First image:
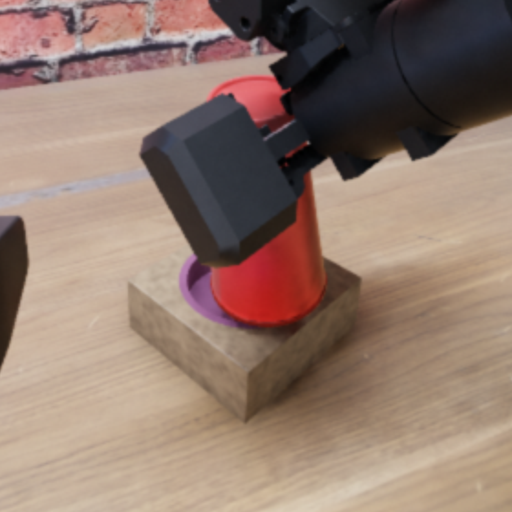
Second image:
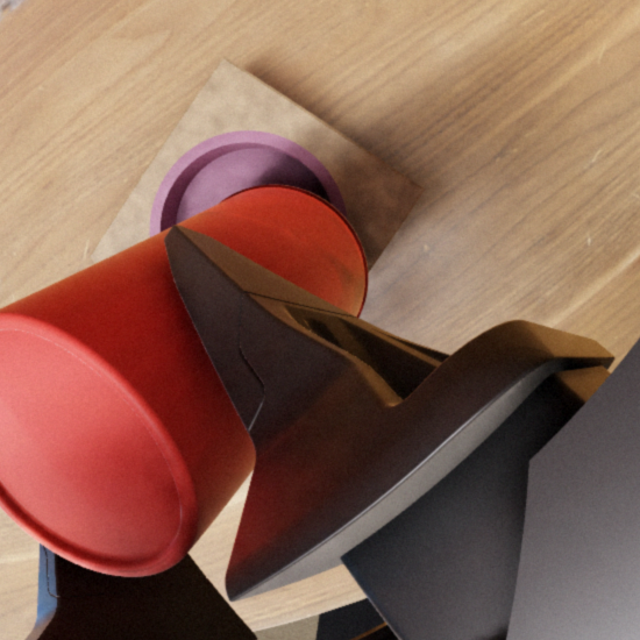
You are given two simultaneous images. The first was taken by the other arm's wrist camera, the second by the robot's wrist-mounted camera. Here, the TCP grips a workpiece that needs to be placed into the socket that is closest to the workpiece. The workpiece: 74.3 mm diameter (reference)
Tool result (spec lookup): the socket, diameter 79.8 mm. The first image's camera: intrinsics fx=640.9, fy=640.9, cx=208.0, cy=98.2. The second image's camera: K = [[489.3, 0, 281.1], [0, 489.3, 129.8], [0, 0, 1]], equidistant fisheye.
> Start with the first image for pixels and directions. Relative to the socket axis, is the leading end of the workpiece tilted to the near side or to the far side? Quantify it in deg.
far side, 6.1°
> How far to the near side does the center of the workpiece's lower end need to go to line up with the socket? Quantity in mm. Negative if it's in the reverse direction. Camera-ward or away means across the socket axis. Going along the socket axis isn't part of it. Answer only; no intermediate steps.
-18
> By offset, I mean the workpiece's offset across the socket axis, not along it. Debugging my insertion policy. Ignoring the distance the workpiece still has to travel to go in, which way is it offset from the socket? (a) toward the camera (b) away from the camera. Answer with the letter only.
a
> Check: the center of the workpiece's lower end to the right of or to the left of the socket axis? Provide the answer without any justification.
right
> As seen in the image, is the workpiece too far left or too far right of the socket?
Too far right
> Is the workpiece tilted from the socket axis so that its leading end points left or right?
right
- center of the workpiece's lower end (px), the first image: (268, 281)
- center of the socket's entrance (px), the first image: (245, 279)
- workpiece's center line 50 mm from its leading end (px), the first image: (263, 221)
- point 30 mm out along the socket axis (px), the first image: (247, 243)
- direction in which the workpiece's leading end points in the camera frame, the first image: [0.11, 0.87, 0.49]
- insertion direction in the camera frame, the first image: [-0.02, 0.91, 0.41]
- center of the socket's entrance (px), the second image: (244, 232)
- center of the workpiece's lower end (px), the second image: (275, 275)
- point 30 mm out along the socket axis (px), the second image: (227, 235)
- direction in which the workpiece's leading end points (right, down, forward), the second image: [0.25, 0.05, 0.97]
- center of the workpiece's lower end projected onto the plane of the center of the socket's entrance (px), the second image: (281, 271)
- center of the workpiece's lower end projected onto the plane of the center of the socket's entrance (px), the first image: (267, 299)
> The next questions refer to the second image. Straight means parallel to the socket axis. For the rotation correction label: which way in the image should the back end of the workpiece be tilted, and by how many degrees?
Right, 6.0°
